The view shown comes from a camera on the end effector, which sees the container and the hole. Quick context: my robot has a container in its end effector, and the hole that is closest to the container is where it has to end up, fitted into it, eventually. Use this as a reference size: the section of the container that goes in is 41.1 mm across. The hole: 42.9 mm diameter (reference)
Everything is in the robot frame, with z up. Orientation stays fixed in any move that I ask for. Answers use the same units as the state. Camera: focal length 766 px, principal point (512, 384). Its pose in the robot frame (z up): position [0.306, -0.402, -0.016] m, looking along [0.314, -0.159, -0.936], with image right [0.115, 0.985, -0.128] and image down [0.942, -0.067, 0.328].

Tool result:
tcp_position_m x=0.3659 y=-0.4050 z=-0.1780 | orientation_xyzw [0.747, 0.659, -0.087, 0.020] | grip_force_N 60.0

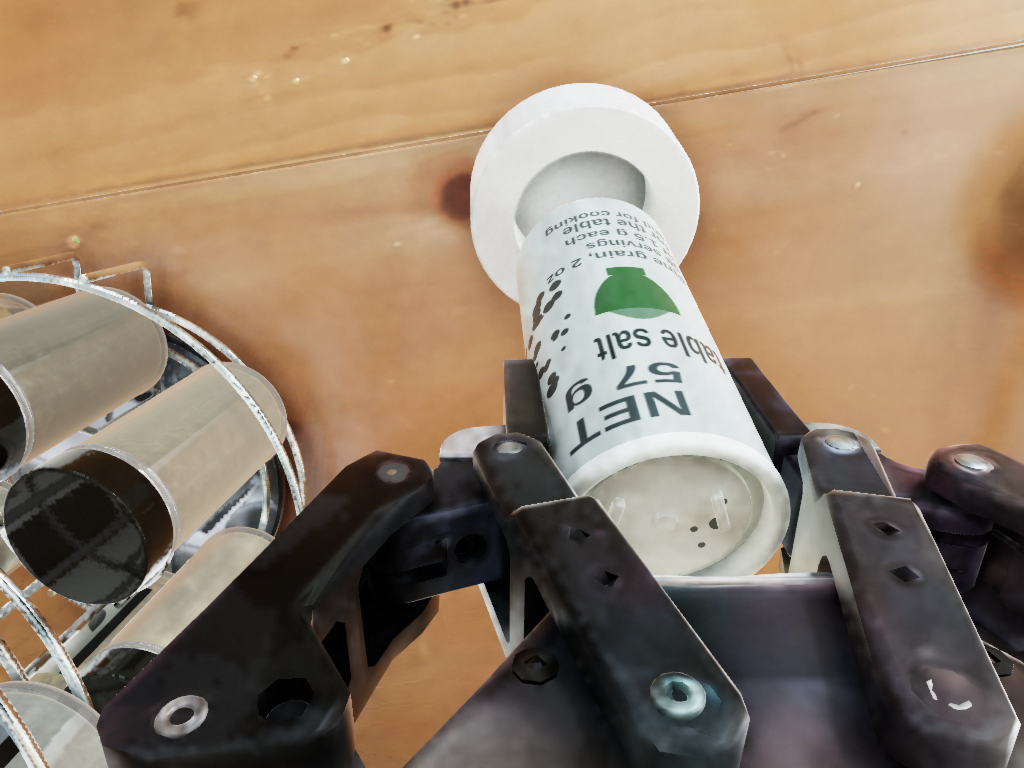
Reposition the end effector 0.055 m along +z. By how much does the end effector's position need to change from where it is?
x=0.0000 y=0.0000 z=0.0550

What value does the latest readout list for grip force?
60.0 N

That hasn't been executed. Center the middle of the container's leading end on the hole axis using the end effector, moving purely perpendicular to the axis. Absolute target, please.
x=0.3657 y=-0.4030 z=-0.1782
